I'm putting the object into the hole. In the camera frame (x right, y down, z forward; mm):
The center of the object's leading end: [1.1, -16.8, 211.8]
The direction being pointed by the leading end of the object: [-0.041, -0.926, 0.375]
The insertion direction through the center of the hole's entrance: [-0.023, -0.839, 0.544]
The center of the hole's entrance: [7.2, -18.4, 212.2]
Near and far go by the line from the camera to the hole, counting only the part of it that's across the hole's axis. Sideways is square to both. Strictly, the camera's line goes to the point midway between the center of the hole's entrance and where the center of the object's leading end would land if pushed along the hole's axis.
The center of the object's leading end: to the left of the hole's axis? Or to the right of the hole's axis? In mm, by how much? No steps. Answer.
left, 6 mm

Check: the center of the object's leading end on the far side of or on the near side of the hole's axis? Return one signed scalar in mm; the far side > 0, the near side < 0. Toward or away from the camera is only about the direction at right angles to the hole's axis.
0

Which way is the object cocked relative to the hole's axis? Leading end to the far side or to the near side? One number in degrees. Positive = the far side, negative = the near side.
-11
